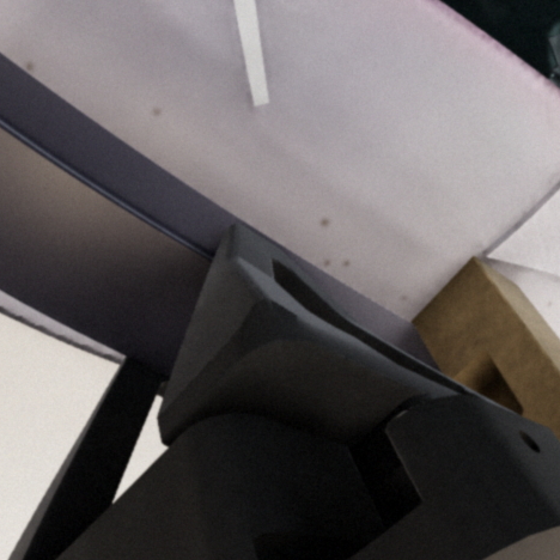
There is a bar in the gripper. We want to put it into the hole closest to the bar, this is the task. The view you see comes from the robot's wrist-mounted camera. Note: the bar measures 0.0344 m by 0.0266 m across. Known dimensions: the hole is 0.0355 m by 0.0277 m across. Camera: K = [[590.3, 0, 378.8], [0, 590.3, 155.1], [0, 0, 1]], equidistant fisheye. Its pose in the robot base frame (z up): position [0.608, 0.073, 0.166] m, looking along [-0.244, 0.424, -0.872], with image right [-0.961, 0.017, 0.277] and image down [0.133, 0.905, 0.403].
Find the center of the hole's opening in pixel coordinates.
(461, 417)
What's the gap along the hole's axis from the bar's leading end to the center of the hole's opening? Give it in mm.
13 mm
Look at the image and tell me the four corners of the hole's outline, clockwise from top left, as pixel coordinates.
(407, 421), (484, 347), (525, 411), (436, 488)
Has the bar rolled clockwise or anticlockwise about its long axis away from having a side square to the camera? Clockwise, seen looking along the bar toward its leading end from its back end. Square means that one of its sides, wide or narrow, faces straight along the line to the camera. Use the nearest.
Clockwise
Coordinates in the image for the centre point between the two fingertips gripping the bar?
(204, 294)
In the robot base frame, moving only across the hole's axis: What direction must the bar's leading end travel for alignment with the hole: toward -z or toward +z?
+z
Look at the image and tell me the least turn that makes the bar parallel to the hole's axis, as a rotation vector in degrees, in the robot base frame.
[3, 3, 3]
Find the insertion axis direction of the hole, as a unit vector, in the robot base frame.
[-0.73, 0.68, 0.00]
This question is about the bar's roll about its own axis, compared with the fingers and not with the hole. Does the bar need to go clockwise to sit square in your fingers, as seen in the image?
No
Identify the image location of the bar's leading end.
(391, 387)
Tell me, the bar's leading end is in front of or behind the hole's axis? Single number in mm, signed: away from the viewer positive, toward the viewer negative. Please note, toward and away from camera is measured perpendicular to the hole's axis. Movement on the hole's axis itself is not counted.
19
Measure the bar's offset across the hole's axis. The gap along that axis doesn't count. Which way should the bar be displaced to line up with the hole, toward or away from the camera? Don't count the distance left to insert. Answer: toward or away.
toward
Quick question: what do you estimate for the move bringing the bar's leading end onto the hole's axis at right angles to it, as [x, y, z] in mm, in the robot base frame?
[-6.7, -7.1, 16.7]
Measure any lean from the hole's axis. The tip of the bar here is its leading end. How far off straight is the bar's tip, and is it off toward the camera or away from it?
5°, away from the camera
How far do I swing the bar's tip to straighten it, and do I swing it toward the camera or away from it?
5°, toward the camera
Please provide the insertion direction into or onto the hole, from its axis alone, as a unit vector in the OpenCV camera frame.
[0.71, 0.52, 0.47]
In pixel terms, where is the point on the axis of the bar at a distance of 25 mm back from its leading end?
(334, 361)
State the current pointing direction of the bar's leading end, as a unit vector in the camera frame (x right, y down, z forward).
[0.65, 0.54, 0.53]
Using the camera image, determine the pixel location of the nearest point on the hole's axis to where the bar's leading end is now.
(431, 406)
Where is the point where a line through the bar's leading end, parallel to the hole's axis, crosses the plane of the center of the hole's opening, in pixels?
(421, 399)
